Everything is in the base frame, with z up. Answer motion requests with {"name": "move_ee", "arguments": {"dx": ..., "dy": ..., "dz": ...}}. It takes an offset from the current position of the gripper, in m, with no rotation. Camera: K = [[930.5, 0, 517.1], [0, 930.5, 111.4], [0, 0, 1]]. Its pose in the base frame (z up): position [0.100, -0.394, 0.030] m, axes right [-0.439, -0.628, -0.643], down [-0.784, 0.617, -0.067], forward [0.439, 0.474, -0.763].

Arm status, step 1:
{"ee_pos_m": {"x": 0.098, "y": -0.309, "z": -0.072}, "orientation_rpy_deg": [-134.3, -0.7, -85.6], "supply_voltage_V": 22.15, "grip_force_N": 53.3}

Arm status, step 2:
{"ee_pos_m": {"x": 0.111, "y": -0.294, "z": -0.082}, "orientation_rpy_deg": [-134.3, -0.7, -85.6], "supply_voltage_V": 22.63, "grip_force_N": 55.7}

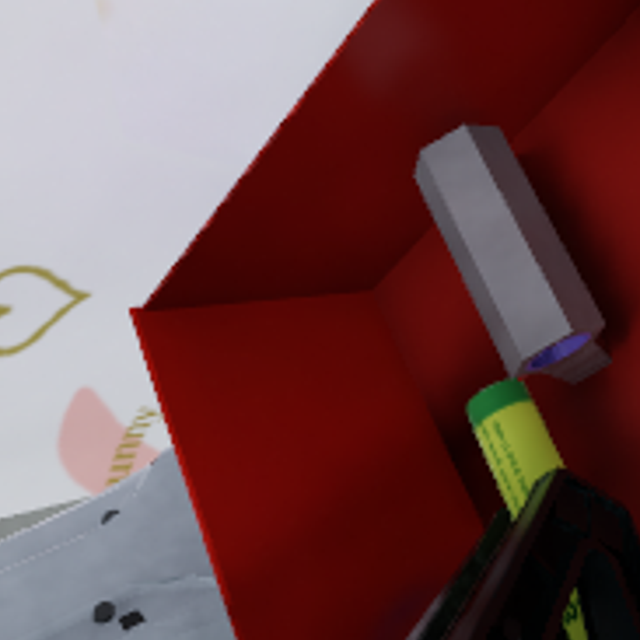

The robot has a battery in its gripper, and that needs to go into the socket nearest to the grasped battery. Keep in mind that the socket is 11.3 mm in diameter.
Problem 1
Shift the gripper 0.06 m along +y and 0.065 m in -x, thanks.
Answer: {"name": "move_ee", "arguments": {"dx": -0.065, "dy": 0.060, "dz": 0.000}}
